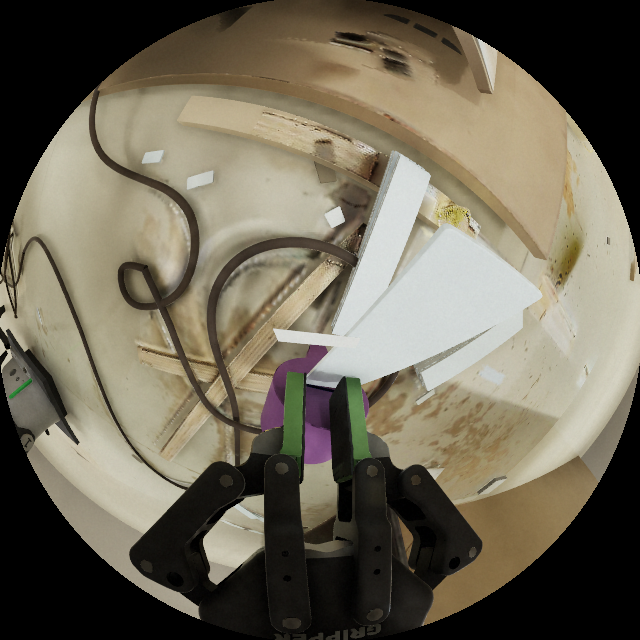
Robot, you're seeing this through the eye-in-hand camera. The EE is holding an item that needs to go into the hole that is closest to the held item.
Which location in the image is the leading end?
x=325, y=385

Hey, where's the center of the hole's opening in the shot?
x=323, y=388

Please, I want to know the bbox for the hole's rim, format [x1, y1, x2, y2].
[299, 381, 346, 395]

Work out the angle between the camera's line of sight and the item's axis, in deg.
17

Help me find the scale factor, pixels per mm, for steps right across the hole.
1.6

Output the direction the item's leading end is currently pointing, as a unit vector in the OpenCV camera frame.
[-0.23, 0.41, 0.88]

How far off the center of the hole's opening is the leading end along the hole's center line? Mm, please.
1.8 mm

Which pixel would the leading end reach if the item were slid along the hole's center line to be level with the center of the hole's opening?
x=324, y=387

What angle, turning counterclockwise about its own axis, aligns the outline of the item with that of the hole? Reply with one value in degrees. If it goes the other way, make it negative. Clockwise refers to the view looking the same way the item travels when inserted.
-2

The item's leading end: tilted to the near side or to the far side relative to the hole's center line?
far side

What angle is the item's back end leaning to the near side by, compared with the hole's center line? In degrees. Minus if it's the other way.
+39
